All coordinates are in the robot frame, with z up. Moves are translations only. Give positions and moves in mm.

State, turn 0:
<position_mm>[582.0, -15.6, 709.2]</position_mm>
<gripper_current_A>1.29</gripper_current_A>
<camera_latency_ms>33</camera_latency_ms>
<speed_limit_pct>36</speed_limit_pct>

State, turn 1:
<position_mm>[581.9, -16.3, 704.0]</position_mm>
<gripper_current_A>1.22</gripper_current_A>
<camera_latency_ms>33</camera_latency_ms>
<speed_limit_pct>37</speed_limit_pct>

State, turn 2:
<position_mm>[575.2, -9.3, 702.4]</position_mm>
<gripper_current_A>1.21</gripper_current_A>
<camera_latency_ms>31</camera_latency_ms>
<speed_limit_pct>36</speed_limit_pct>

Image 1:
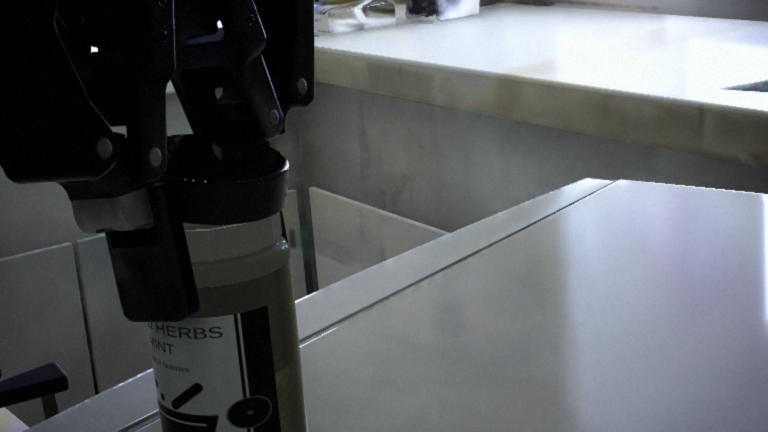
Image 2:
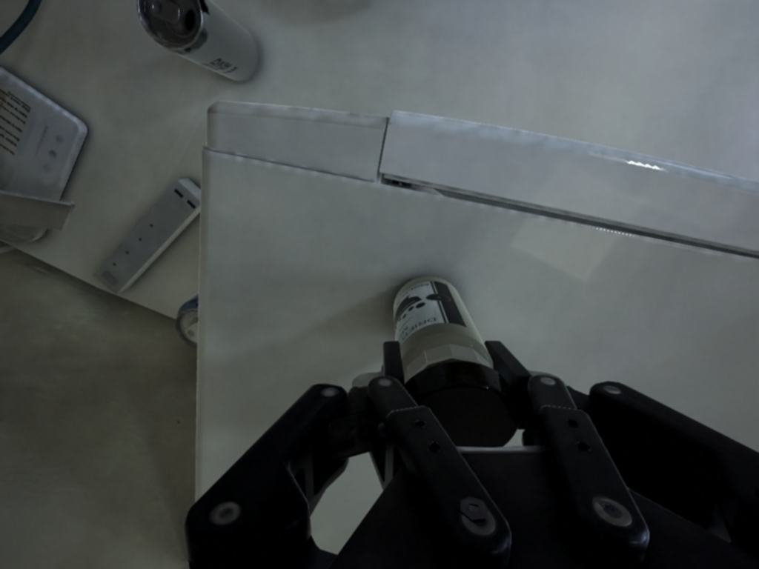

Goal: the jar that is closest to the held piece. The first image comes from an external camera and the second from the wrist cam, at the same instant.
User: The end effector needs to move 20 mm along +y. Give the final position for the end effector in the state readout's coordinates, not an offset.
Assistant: [575.2, 10.7, 702.4]

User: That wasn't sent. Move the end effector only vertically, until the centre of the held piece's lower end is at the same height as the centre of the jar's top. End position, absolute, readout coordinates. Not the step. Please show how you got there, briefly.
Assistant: Now at [575.2, -9.3, 702.4]
Move by [0.0, 0.0, -4.2]
x: 575.2 + 0.0 = 575.2
y: -9.3 + 0.0 = -9.3
z: 702.4 - 4.2 = 698.2
=> [575.2, -9.3, 698.2]
